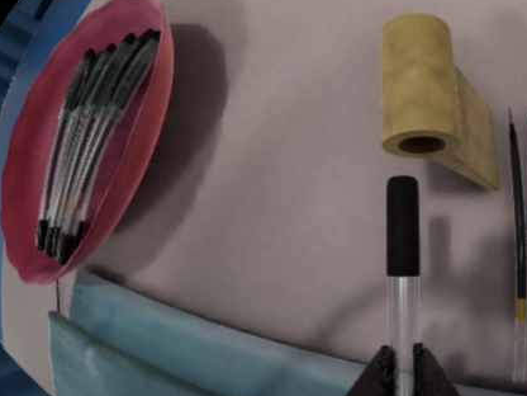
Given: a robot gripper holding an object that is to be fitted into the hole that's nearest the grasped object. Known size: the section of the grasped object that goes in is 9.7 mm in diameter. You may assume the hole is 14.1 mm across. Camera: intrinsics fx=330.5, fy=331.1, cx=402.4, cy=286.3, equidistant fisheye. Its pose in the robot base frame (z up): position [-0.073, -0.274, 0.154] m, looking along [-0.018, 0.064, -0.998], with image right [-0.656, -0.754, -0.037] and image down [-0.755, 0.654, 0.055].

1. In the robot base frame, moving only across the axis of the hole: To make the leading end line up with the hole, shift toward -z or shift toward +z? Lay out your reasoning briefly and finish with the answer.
Move to the right ≈ 6.0 mm, along [-0.63, -0.77, 0.00]
Move away from the viewer ≈ -2.3 mm, along [0.00, 0.00, -1.00]
z: 6.0 × 0.0 + -2.3 × -1.0 = 2.3 mm
So: +z
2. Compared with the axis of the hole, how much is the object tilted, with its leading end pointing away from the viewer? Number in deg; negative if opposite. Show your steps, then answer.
Leading end at (402,179)
50 mm back along its center line: (403,349)
If it were straight, that would be at (407,349)
The difference has a component of 0.1 px away from the viewer
At about 0.83 px/mm, that's 0.1 / 0.83 = 0.1 mm
Its back end leans asin(0.1 / 50) = 0° that way
So: 0
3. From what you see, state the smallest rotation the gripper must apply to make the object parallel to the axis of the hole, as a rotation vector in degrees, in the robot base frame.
[0, 0, 1]
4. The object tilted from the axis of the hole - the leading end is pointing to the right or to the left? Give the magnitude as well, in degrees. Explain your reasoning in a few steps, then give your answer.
Leading end at (402,179)
50 mm back along its center line: (403,349)
If it were straight, that would be at (407,349)
The difference has a component of 3.7 px to the left
At about 3.4 px/mm, that's 3.7 / 3.4 = 1.1 mm
Its back end leans asin(1.1 / 50) = 1° that way, so its leading end points to the right
So: 1 degree right
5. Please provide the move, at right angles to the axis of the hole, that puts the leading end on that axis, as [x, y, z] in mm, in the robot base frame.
[-3.8, -4.6, 2.4]
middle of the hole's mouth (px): (421,145)
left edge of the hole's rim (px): (397,146)
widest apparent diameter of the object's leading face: 31 px
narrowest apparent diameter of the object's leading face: 8 px
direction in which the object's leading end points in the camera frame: [-0.01, -1.00, -0.06]
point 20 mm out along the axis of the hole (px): (424,211)
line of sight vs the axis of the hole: 69 degrees
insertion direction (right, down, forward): [-0.03, -1.00, -0.05]
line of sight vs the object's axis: 75 degrees
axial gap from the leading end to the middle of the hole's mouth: 9.5 mm
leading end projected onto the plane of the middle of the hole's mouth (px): (401,148)
